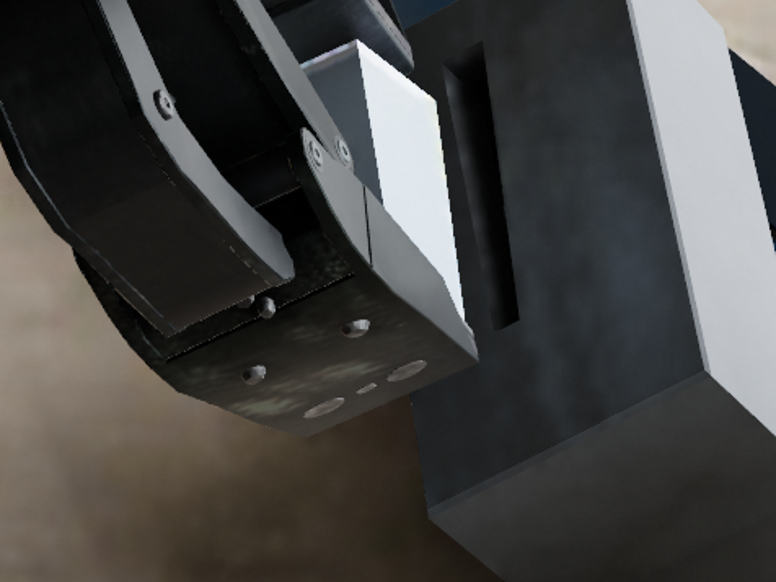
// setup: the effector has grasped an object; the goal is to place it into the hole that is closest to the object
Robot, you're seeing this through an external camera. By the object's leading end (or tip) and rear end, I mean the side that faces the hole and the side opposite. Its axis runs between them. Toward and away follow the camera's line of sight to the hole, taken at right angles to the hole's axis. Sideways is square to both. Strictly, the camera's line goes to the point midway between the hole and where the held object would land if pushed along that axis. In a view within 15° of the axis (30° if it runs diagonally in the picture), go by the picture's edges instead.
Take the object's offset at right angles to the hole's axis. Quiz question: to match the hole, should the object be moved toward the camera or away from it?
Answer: Away from it

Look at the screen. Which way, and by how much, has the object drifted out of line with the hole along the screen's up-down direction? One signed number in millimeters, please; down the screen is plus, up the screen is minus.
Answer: +8 mm

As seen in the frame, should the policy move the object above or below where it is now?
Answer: Above

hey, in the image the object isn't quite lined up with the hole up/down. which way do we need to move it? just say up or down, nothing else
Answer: up
